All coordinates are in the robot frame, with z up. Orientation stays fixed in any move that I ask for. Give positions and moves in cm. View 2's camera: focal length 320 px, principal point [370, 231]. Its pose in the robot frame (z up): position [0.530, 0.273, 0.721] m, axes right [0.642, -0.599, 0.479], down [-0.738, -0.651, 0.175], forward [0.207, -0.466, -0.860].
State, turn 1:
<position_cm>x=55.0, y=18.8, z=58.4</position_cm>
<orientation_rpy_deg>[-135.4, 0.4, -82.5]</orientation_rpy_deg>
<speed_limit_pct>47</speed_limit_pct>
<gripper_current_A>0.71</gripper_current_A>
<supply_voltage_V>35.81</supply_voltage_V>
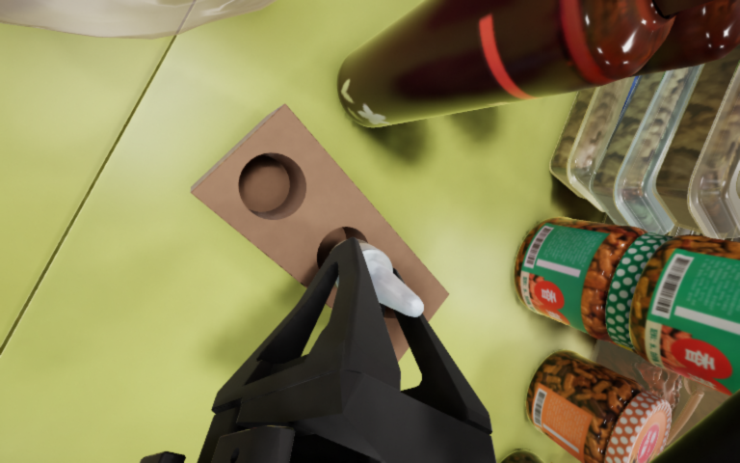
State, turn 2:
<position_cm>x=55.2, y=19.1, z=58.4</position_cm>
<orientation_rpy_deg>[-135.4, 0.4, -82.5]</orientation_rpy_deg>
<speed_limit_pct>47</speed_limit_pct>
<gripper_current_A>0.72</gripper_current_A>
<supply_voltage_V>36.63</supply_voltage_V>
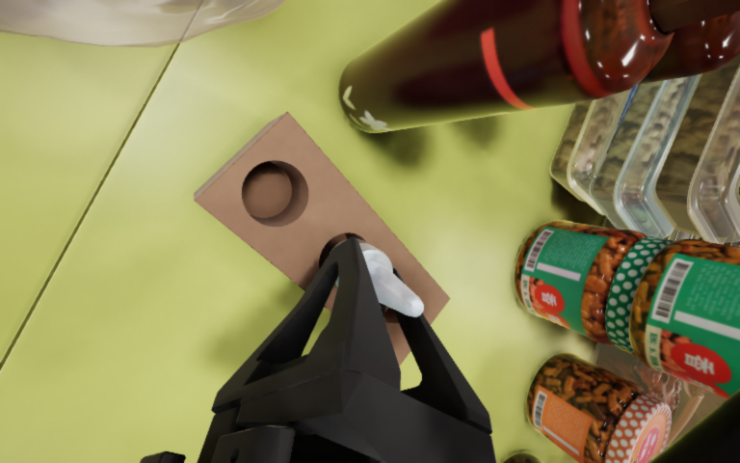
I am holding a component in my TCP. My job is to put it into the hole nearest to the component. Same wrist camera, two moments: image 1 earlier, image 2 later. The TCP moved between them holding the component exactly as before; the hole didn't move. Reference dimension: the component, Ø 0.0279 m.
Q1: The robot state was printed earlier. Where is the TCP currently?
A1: x=55.2, y=19.1, z=58.4
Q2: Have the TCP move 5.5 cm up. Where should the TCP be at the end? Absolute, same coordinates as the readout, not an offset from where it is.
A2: x=55.2, y=19.1, z=63.9
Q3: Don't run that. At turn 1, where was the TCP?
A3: x=55.0, y=18.8, z=58.4
